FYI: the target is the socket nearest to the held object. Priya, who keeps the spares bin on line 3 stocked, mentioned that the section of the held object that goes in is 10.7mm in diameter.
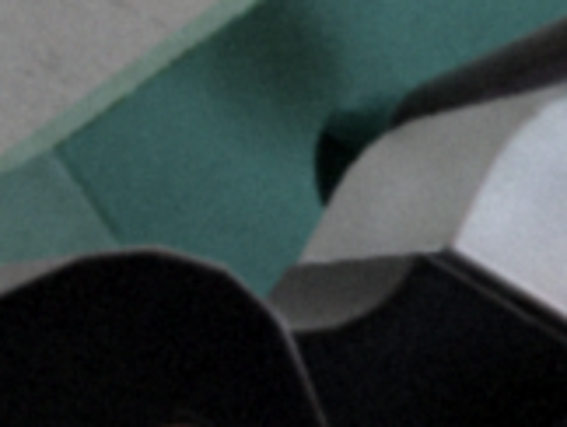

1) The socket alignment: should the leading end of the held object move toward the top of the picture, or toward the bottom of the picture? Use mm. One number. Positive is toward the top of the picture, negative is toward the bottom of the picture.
+0.1
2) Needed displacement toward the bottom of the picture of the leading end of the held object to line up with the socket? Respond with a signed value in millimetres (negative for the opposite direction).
-0.1
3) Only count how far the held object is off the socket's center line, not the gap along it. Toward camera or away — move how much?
2.3 mm away from the camera.
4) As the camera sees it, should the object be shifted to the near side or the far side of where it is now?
the far side
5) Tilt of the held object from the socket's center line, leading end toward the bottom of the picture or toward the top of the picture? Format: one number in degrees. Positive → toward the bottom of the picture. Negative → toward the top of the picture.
+1
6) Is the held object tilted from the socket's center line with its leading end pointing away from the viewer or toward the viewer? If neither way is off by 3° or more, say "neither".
neither
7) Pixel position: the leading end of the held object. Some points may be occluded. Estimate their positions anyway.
(441, 156)
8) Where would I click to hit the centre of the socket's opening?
(394, 171)
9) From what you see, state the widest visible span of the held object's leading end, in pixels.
147 px
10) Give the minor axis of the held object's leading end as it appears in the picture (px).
126 px
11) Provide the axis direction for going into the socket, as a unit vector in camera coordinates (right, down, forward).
[-0.51, 0.29, 0.81]
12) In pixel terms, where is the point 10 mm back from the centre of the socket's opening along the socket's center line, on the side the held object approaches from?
(459, 148)
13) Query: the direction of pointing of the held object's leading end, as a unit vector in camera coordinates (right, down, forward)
[-0.49, 0.30, 0.82]
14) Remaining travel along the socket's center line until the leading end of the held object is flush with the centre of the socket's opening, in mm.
11.1 mm
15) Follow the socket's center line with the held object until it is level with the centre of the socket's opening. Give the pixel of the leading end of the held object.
(369, 182)
